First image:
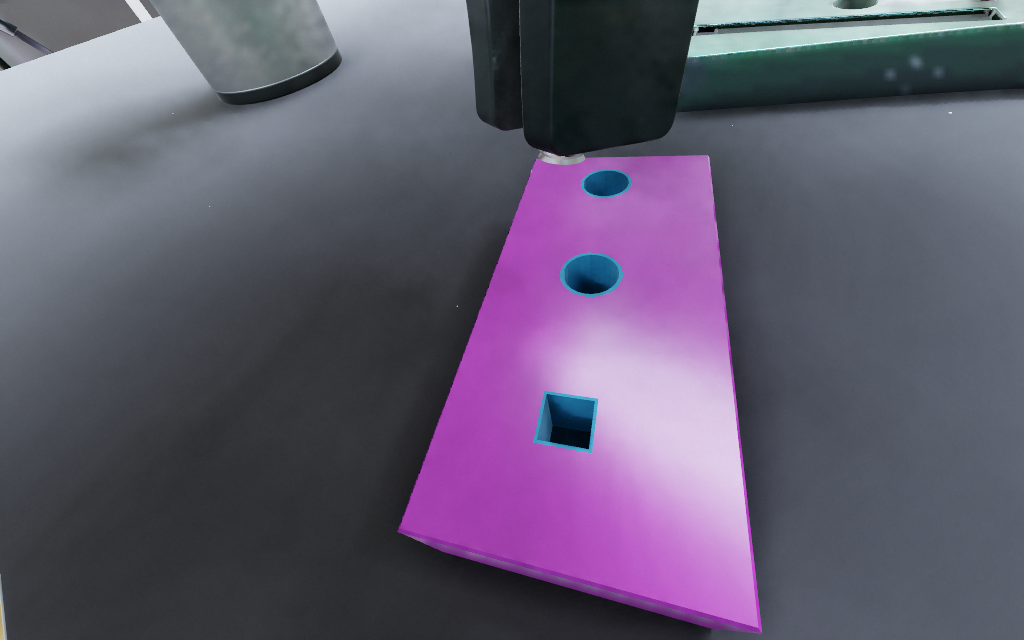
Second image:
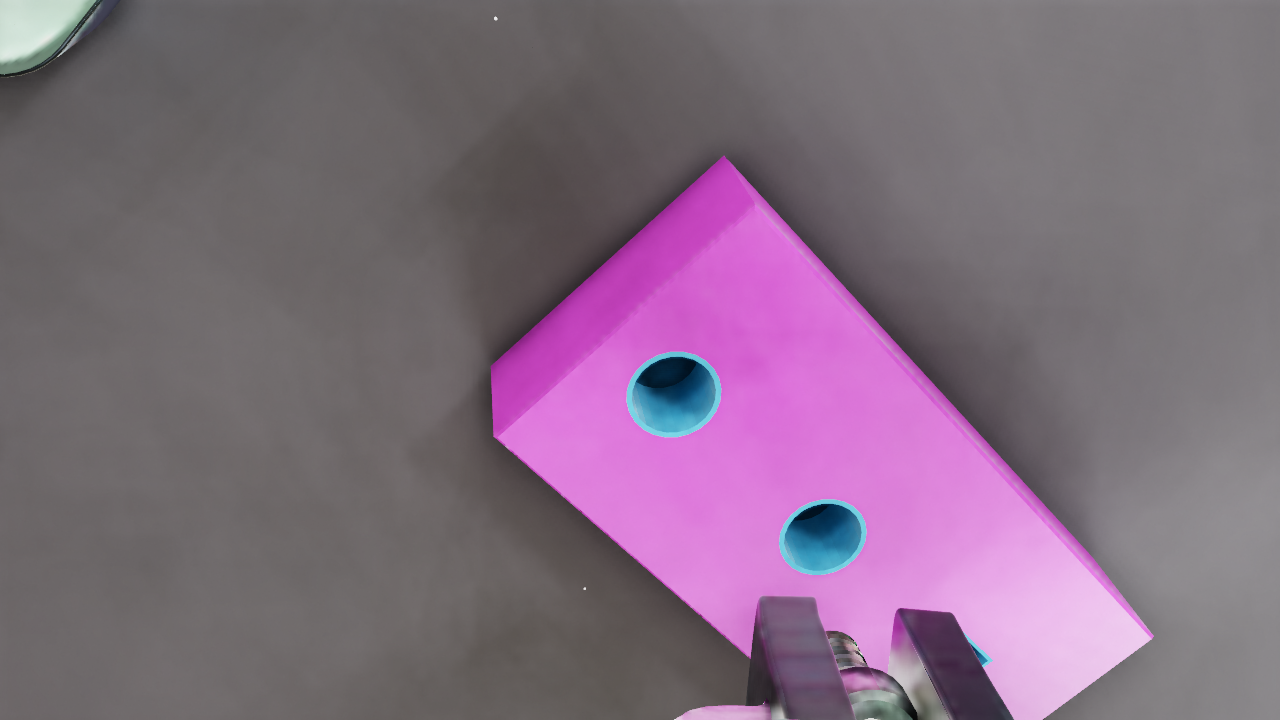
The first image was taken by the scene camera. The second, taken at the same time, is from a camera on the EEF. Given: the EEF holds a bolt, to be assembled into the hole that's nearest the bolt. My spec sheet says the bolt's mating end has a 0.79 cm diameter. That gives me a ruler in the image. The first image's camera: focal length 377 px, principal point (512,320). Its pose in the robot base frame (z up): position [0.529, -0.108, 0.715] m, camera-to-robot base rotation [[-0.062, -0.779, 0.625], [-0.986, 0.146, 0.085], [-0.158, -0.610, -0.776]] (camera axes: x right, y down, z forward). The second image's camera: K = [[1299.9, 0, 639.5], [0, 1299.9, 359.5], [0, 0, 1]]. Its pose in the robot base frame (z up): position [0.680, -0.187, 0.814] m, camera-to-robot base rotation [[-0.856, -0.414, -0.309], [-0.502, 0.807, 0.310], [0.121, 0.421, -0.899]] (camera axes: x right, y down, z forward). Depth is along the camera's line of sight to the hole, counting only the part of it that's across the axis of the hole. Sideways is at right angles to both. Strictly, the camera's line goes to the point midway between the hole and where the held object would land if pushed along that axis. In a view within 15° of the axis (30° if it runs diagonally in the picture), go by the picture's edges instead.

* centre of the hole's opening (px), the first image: (590,273)
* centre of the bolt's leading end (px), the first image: (561,156)
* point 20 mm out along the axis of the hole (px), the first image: (591,192)
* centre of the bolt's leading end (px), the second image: (830,659)
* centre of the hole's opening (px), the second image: (822,537)
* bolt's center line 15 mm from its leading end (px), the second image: (854,711)
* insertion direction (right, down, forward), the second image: [-0.12, -0.42, 0.90]
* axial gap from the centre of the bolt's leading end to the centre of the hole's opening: 25.5 mm
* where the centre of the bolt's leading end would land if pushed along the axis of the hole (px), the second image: (787,551)
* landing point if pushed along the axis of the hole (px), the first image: (568,265)
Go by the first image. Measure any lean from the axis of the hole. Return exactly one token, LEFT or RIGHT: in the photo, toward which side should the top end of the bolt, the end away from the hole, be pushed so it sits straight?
LEFT
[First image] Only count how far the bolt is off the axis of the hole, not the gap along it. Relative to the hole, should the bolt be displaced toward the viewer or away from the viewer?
Toward the viewer
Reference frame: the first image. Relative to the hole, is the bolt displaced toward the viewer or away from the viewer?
Away from the viewer
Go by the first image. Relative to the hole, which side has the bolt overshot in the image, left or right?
Left
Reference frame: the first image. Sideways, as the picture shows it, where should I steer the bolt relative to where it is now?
Further right
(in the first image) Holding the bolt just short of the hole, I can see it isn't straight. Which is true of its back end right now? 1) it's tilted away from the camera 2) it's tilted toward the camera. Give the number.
1
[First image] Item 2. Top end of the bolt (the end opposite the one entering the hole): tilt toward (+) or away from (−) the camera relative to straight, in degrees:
-12°
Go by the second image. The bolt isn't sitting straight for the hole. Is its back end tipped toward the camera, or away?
Toward
